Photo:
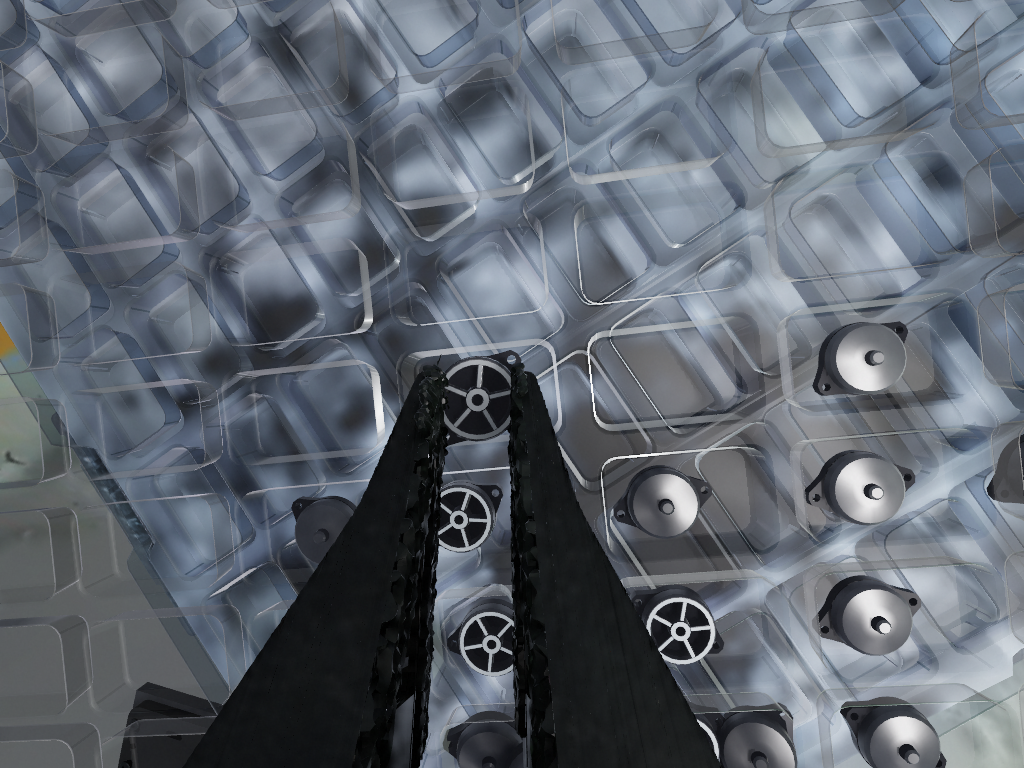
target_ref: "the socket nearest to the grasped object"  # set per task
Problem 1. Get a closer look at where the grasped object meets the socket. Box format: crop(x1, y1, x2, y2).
crop(340, 260, 620, 540)
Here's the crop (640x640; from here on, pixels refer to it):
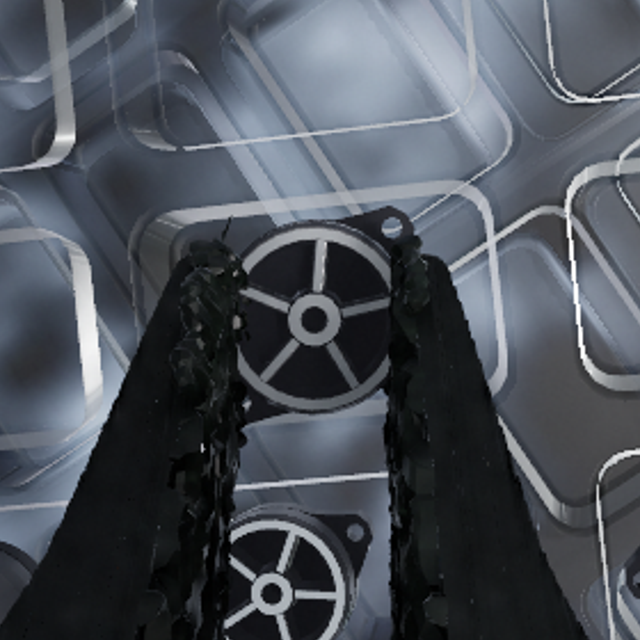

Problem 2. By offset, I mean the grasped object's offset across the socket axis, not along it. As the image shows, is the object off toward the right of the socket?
Yes

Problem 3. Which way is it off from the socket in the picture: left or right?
Right

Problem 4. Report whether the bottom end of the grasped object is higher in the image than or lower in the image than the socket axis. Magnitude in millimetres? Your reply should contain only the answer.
lower, 0.2 mm

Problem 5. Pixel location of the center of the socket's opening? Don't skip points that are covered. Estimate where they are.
(319, 307)

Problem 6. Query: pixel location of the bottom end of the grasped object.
(316, 313)

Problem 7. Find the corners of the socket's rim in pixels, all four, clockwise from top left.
(129, 212), (489, 171), (515, 404), (153, 439)

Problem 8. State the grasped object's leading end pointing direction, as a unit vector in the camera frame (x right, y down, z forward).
[-0.03, -0.06, 1.00]

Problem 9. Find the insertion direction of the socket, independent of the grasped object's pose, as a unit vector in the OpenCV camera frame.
[0.09, -0.01, 1.00]

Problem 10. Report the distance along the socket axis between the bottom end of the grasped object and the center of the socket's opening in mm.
Unclear when looking along the axis: roughly 9 to 23 mm. A side view would help.

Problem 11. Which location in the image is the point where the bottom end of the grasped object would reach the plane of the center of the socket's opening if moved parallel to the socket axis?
(337, 309)
